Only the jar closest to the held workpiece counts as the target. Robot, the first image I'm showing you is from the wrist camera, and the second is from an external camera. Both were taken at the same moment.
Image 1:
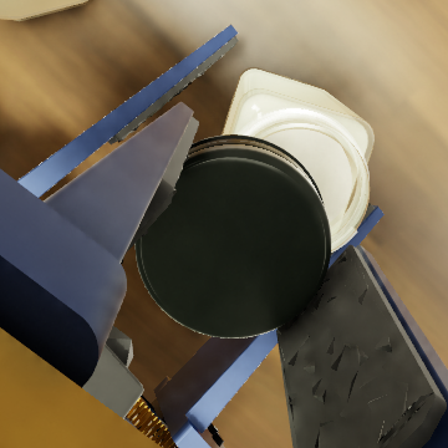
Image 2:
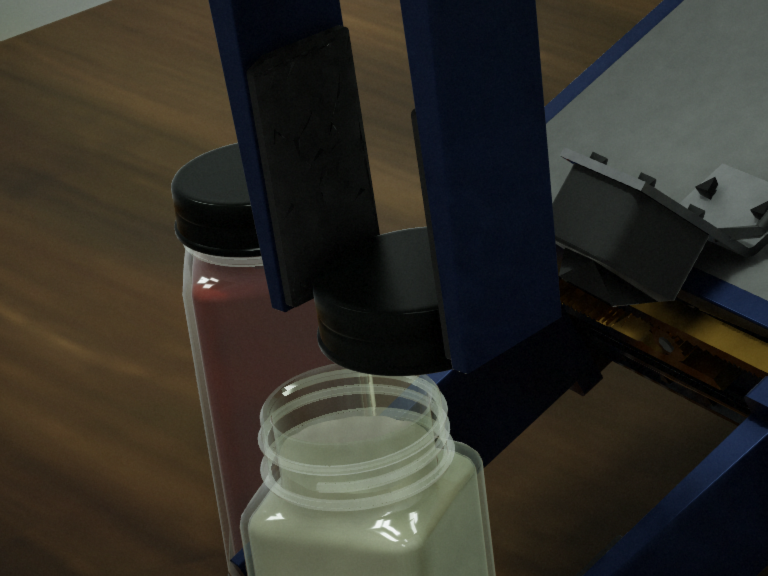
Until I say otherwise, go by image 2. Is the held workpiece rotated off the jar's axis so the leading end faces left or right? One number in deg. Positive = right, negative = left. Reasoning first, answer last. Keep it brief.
Leading end at (423, 326)
10 mm back along its center line: (416, 280)
If it were straight, that would be at (417, 280)
The difference has a component of 1.2 px left
At about 5.19 px/mm, that's 1.2 / 5.19 = 0.2 mm
Its rear end leans asin(0.2 / 10) = 1° that way, so its leading end points right
Answer: +1

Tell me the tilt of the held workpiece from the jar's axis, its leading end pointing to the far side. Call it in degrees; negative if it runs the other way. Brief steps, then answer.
If it were straight, the held workpiece would be seen about 63° from end-on
It's seen about 64° from end-on
Its rear end leans 64 - 63 = 1° to the far side, so its leading end points to the near side
Answer: -1

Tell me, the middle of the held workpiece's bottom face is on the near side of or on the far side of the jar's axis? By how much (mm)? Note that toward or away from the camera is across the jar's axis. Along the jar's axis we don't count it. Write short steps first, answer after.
Image 2: leading end at (423, 326), jar at (349, 401)
Image 1: leading end at (233, 225), jar at (298, 191)
Let g be the gap along the axis, d the offset away from image 2's camera, and s the offset to the right in image 2
s ≈ 16.1 mm
In image 2 it looks 12.4 mm out along the axis: 0.88 g + 0.47 d - 0.01 s = 12.4
In image 1 it looks 2.5 mm out along the axis: 0.3 g + 0.94 d - 0.16 s = 2.5
Solving: g = 13.7 mm, d = 1.0 mm
Answer: 1.0 mm to the far side
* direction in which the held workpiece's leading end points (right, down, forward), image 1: [-0.01, -0.11, 0.99]
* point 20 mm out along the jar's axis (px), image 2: (337, 310)
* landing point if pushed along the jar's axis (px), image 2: (430, 388)
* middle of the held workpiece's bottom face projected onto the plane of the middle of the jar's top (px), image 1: (234, 205)

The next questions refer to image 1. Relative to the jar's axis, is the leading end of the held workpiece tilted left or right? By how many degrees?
1 deg left

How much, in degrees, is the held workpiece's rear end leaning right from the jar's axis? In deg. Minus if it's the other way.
+1
